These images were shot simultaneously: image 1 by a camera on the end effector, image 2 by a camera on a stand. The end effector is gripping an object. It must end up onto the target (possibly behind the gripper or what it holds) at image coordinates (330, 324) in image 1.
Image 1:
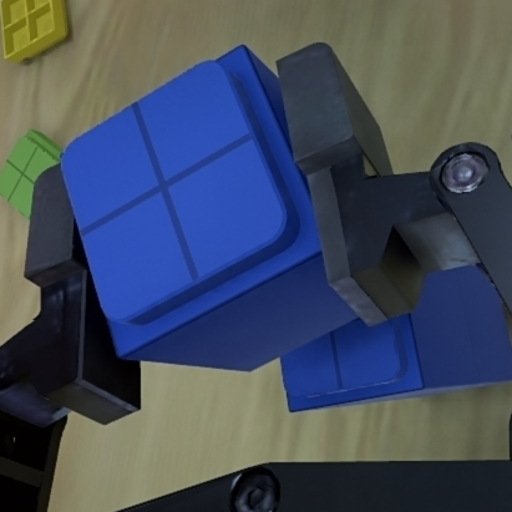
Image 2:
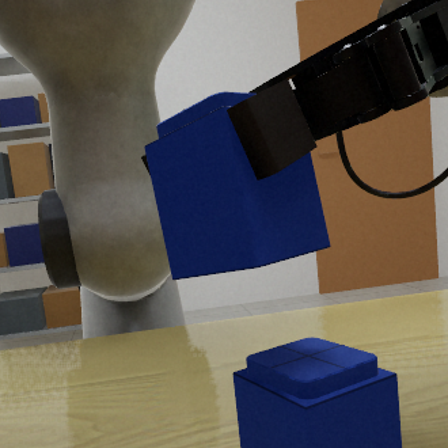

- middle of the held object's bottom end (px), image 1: (292, 250)
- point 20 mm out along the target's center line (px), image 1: (280, 320)
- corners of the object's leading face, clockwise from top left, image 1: (190, 214), (336, 133), (411, 291), (247, 373)
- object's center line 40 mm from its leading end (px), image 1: (176, 192)
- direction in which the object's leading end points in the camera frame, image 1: [0.35, 0.27, 0.89]
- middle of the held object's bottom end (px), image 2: (250, 264)
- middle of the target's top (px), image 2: (308, 355)
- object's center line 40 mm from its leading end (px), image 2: (220, 121)
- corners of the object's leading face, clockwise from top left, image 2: (171, 280), (244, 261), (332, 246), (258, 268)
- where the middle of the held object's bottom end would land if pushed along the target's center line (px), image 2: (259, 357)
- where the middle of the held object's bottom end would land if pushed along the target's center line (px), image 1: (358, 266)

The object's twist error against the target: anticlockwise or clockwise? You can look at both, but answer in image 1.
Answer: The twist error is anticlockwise.

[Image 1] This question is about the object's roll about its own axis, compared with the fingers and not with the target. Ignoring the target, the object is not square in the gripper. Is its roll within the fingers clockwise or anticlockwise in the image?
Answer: Anticlockwise

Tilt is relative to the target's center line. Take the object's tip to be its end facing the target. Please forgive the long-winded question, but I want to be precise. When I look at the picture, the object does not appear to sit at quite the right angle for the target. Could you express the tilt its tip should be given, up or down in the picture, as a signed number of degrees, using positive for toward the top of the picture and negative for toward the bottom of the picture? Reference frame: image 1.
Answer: +5°

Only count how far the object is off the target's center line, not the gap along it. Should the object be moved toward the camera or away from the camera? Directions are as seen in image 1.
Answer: away from the camera

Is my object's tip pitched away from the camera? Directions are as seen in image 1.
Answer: Yes.

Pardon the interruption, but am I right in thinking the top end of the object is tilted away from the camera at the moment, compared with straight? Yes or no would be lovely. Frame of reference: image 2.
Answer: Yes

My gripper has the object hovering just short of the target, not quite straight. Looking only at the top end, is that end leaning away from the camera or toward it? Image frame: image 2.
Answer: Away from the camera.
